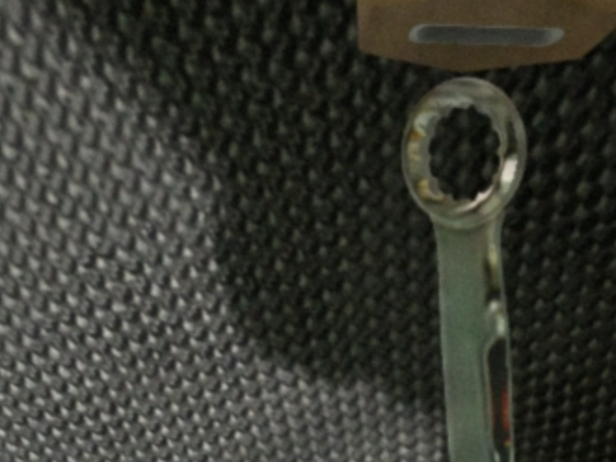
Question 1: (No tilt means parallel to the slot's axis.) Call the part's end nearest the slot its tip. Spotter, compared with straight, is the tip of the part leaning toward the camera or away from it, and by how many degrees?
Toward the camera, 7°
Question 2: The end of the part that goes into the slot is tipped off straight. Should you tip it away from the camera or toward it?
away
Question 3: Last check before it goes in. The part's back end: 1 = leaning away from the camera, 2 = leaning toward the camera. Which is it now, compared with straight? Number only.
1
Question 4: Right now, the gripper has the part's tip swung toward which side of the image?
Left
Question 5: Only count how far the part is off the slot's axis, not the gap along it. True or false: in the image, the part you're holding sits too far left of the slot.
True
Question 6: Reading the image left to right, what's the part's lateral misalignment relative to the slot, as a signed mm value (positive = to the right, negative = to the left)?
-2.9 mm
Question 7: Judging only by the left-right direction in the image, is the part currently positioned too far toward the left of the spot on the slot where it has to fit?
Yes
